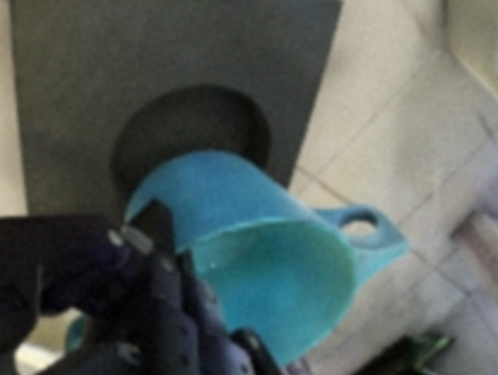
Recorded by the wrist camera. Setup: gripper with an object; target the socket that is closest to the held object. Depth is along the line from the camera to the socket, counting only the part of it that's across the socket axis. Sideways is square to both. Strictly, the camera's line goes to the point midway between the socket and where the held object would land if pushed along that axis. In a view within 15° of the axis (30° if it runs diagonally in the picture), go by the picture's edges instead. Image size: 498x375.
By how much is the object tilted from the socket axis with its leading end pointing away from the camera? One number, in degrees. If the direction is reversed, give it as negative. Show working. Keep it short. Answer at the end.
Leading end at (197, 210)
50 mm back along its center line: (230, 290)
If it were straight, that would be at (232, 294)
The difference has a component of 4.2 px towards the camera
At about 1.38 px/mm, that's 4.2 / 1.38 = 3.0 mm
Its tail end leans asin(3.0 / 50) = 3° that way, so its leading end points away from the camera
Answer: 3
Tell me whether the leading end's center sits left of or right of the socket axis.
left
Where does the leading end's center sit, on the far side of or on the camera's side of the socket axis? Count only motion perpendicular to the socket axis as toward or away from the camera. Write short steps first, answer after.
Leading end at (197, 210), socket at (193, 159)
Gap along the axis ≈ 14.4 mm
Pushed straight in, it lands at (188, 190)
Its miss has a component of 26.6 px away from the camera
Scale that way ≈ 1.57 px/mm
Offset = 26.6 / 1.57 = 16.9 mm
Answer: far side
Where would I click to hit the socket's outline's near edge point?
(164, 93)
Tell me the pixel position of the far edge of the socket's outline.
(216, 212)
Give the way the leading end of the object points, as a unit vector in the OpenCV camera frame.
[-0.19, -0.65, 0.73]
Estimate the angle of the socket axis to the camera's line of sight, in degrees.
41 deg
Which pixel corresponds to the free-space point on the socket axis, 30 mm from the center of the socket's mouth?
(213, 202)
